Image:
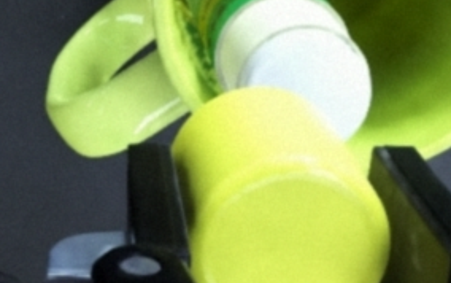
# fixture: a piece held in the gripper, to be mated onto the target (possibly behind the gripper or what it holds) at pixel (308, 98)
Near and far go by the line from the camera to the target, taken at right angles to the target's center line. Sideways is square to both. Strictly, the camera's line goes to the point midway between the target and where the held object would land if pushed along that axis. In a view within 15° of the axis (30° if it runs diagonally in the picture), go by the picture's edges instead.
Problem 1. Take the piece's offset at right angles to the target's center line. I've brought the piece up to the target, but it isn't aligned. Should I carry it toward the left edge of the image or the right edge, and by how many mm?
The right edge, 14.3 mm
